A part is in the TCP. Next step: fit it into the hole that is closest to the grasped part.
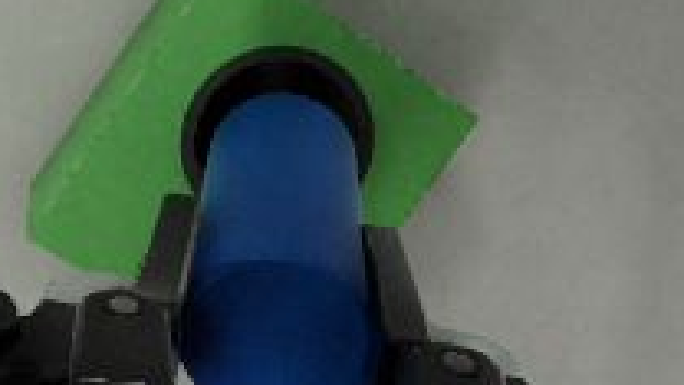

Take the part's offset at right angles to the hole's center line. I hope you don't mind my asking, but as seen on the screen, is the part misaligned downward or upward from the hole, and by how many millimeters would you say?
Downward, 2.1 mm
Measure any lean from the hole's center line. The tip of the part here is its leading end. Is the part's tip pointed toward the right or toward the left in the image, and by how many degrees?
Toward the right, 14°
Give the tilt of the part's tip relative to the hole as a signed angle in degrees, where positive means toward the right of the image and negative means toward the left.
+14°
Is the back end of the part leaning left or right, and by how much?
Left, 14°
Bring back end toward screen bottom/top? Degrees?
Toward screen top, 9°
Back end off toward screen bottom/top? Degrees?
Toward screen bottom, 9°
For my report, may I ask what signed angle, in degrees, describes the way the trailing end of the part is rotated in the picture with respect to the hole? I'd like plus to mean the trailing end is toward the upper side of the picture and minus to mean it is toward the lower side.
-9°
